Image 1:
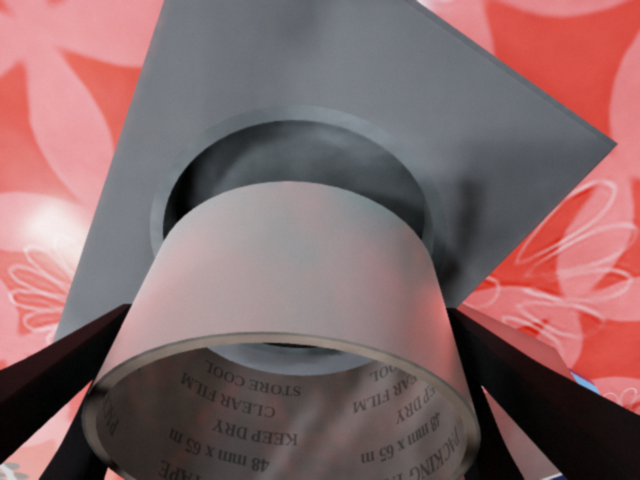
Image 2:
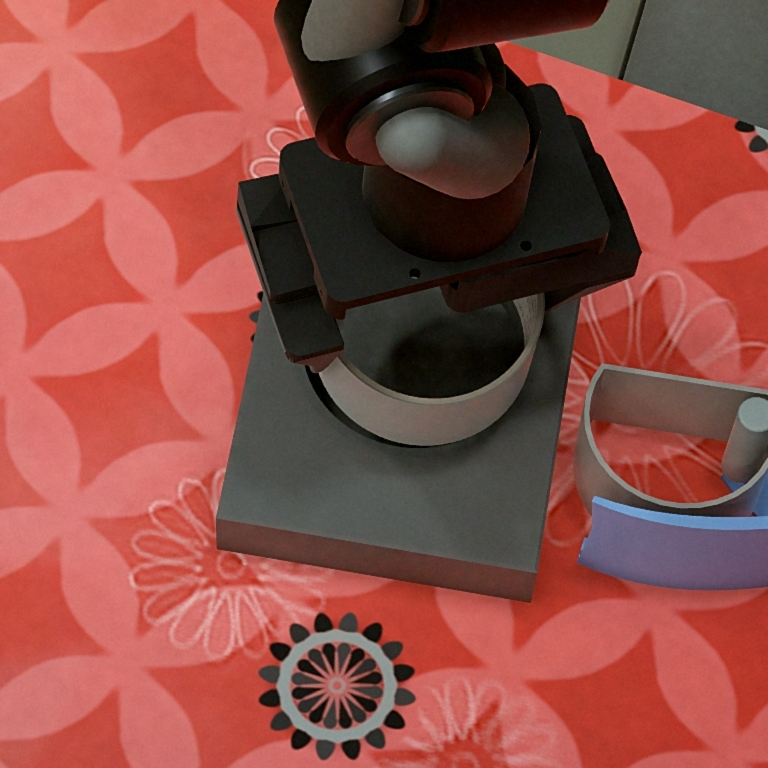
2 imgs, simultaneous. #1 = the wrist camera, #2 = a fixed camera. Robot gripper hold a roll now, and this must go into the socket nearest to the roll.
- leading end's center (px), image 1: [296, 300]
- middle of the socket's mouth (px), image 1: [298, 253]
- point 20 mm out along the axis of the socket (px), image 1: [295, 292]
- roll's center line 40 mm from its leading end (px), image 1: [284, 432]
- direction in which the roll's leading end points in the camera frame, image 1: [0.02, -0.62, 0.78]
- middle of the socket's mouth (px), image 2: [415, 345]
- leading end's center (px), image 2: [422, 341]
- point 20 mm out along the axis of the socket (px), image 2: [417, 321]
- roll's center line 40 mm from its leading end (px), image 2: [430, 303]
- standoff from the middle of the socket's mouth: 16 mm
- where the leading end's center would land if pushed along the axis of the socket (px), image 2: [420, 360]
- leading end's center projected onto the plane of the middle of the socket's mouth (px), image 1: [298, 269]

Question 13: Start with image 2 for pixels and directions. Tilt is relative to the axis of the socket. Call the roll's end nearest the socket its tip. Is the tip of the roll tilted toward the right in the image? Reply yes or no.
no

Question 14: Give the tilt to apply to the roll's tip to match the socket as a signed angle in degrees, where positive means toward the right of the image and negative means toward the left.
+2°

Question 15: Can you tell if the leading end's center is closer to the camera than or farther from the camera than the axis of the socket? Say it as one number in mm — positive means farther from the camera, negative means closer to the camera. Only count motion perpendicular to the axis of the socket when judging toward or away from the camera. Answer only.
-6

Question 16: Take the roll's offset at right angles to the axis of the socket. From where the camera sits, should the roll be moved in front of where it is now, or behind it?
behind

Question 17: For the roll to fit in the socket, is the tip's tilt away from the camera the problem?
Yes

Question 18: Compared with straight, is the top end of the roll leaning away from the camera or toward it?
Toward

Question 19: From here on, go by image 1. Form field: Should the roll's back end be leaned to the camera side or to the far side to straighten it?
The back end should be leaned 7° to the camera side.

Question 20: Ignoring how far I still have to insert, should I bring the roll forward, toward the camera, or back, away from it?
I should bring it forward.

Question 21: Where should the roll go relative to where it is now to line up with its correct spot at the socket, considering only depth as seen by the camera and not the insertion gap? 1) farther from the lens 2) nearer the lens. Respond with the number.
2
